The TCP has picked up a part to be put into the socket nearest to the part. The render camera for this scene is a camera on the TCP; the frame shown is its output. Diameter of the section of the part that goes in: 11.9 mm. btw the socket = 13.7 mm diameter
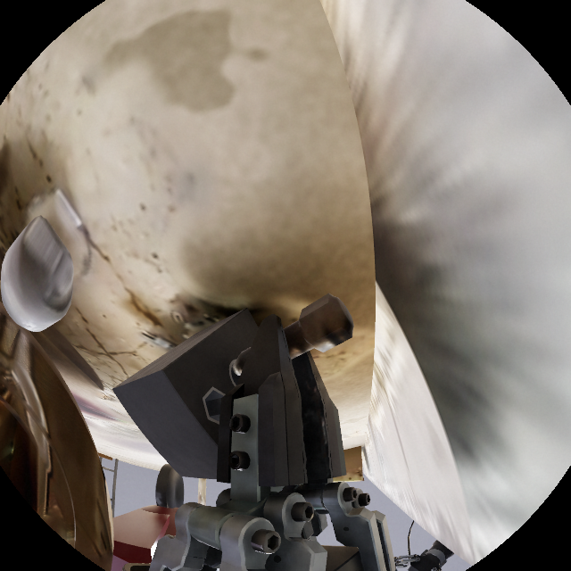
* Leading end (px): (236, 369)
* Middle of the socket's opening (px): (240, 375)
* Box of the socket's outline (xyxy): [231, 362, 249, 389]
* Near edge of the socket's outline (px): (232, 378)
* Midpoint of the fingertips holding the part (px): (282, 324)
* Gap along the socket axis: 2.9 mm
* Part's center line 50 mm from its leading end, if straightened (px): (343, 327)
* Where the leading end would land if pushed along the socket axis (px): (231, 371)
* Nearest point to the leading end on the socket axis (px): (245, 374)
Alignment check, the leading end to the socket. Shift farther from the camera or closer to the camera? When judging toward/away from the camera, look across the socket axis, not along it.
Farther
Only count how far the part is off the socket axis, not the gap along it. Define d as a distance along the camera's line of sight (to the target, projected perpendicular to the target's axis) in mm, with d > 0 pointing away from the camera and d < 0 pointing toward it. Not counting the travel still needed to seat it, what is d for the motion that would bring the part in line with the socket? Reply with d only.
5.6
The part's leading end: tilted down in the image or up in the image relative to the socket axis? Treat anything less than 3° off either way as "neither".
Down
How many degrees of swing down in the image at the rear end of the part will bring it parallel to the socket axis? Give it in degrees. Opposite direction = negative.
5
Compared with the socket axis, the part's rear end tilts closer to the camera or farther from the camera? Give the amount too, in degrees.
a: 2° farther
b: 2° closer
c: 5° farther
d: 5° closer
d
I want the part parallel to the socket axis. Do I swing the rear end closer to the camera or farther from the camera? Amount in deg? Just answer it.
Farther, 5°
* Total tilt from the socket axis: 7°
